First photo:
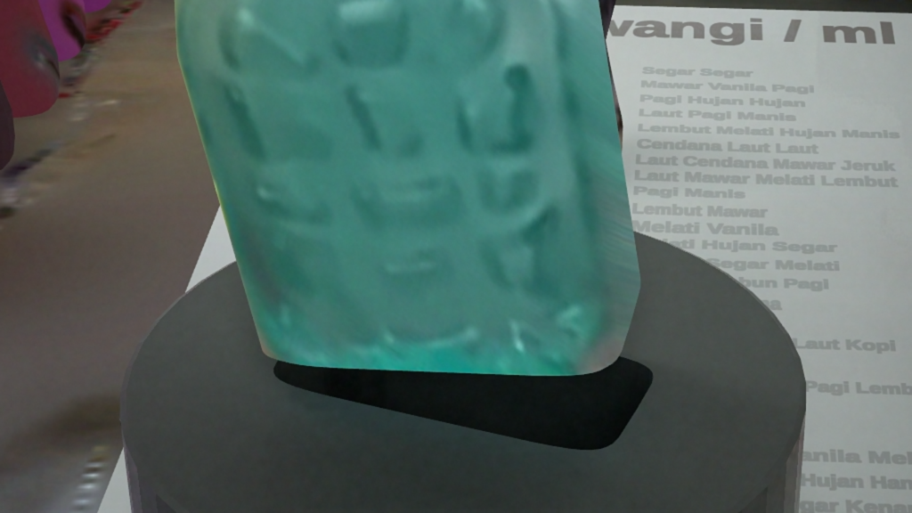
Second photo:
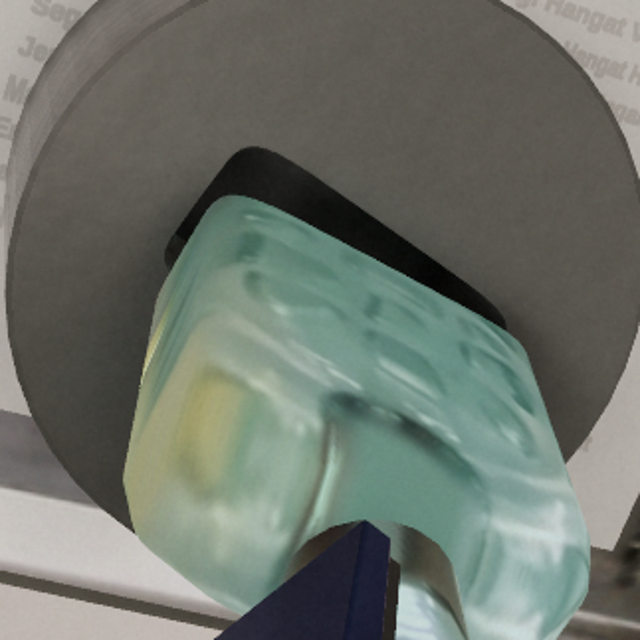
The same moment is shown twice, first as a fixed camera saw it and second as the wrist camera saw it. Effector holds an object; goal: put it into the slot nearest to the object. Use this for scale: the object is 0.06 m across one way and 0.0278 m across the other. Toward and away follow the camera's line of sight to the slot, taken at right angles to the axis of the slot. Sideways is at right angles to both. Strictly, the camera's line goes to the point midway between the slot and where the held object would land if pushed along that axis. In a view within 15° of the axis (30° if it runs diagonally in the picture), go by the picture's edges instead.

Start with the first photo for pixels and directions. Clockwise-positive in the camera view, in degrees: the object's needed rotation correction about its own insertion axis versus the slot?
7.8°
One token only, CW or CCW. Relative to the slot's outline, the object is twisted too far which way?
CCW
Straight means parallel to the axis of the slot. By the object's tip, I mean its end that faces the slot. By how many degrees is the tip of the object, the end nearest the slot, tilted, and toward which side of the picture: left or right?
8.5° to the right
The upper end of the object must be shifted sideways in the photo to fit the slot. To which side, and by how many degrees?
Right, 8.5°
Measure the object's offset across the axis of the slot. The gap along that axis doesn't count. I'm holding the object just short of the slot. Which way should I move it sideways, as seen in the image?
Right.
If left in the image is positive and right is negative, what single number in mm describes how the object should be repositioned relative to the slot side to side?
-1.4 mm
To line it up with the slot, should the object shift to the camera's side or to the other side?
the other side
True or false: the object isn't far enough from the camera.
True
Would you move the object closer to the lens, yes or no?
No
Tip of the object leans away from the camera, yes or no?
Yes
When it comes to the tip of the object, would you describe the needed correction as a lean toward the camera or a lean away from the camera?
Toward
